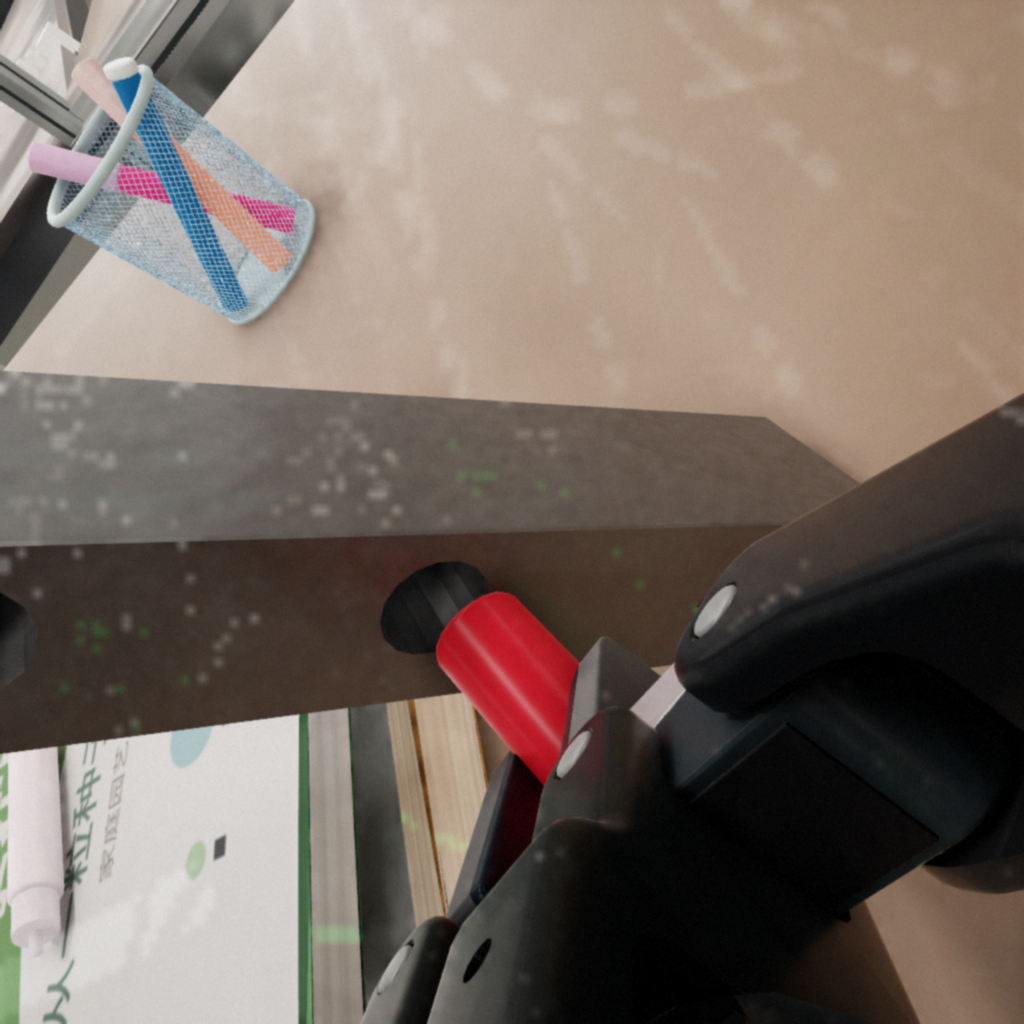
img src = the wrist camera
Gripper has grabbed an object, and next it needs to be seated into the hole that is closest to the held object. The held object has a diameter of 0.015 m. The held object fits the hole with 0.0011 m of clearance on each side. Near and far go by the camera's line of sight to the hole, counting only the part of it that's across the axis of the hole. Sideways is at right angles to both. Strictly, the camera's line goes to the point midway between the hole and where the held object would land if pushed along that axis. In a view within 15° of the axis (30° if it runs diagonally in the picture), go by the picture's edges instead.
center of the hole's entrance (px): (435, 609)
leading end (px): (473, 626)
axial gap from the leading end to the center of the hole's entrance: 3.6 mm
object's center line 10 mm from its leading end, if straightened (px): (501, 671)
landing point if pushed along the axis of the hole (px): (463, 611)
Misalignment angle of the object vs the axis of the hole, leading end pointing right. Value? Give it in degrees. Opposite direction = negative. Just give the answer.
-8.8
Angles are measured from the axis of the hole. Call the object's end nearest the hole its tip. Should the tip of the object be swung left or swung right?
It should be swung right.
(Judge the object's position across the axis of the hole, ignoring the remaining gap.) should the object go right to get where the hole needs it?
no
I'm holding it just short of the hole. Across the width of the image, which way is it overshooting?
To the right.
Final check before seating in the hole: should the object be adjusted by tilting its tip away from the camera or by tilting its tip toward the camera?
It should be adjusted by tilting its tip 13.4° away from the camera.
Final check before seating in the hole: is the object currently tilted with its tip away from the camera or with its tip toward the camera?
It is tilted with its tip 13.4° toward the camera.
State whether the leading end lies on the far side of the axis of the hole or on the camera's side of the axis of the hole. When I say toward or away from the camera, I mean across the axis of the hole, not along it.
far side
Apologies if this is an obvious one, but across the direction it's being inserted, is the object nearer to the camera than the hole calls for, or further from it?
further
